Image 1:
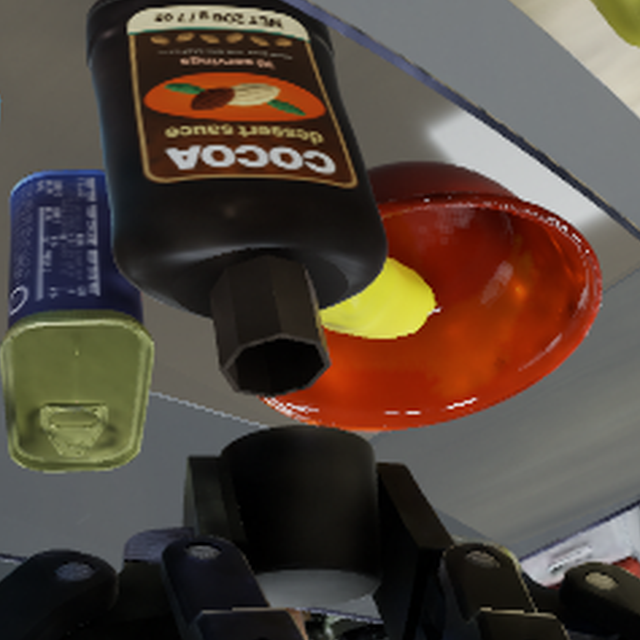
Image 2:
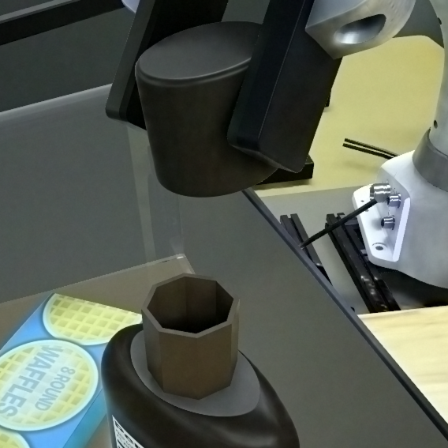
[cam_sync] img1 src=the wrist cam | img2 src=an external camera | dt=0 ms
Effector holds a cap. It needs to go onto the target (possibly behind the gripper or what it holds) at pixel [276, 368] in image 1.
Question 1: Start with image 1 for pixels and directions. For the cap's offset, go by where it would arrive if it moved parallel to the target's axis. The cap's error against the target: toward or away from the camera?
Toward

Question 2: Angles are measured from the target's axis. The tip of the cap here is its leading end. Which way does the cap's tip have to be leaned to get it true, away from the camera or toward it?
Away

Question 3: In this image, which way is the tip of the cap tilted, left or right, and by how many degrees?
Right, 7 degrees
